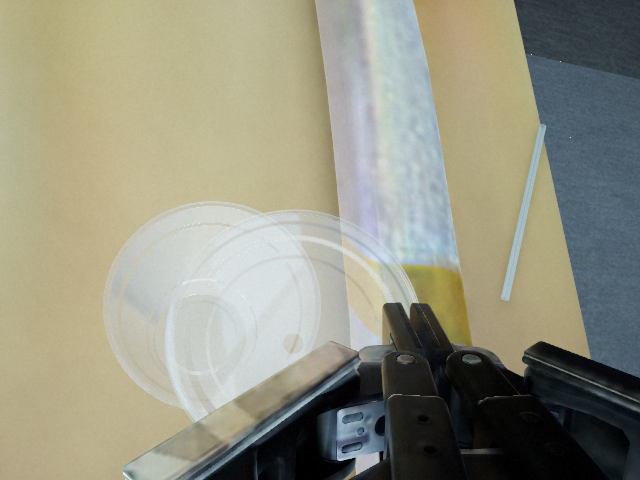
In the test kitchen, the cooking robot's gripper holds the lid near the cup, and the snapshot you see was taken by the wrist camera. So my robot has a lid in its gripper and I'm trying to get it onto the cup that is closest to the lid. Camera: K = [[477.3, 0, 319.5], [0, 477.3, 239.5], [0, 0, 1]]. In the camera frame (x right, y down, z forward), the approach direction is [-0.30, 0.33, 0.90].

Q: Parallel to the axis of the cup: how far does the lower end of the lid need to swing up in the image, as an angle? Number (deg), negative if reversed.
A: -21.6

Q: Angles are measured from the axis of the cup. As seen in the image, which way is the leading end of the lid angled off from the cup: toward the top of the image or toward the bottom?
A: top

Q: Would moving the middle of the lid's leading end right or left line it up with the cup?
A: Left

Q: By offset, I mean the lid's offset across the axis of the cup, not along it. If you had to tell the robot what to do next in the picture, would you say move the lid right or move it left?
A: I'd say move it left.

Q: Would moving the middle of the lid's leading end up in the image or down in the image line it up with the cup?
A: Up

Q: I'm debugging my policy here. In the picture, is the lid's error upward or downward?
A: Downward

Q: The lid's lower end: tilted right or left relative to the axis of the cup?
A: Right
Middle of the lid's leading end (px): [294, 338]
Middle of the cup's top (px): [219, 298]
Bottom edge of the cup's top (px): [210, 412]
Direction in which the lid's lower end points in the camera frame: [0.00, -0.02, 1.00]
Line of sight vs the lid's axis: 13.2°
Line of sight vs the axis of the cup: 14.0°

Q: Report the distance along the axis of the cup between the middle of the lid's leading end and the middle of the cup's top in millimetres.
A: Hard to tell when looking along the axis: about 18 to 40 mm. A side view would settle it.
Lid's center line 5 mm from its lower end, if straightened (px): [298, 336]
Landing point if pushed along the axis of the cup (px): [277, 348]
